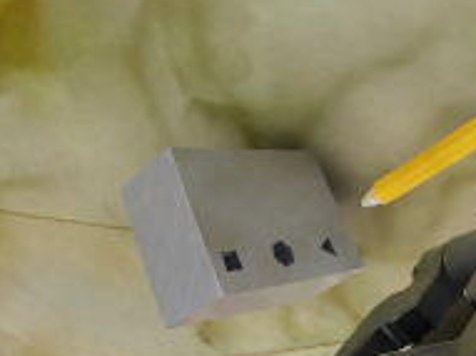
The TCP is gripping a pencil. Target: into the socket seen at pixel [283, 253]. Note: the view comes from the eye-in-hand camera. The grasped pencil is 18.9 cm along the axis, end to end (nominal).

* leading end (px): x=359, y=206
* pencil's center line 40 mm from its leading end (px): x=450, y=149
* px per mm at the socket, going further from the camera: 2.1
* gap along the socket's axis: 28.4 mm
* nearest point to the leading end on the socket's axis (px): x=343, y=216
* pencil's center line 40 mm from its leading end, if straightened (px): x=457, y=142
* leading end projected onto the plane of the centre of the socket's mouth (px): x=300, y=243
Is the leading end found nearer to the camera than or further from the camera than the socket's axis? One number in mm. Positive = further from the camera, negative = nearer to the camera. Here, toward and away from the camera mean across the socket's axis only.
9.9
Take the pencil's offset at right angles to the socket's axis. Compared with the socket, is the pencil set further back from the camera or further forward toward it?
Further back
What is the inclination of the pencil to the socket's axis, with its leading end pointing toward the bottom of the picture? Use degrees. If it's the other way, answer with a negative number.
-1
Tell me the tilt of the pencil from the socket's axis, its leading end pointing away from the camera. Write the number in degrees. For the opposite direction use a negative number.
8
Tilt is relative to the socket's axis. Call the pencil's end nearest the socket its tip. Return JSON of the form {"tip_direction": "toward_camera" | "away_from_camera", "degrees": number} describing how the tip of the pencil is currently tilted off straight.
{"tip_direction": "away_from_camera", "degrees": 8}
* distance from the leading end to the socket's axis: 9.9 mm
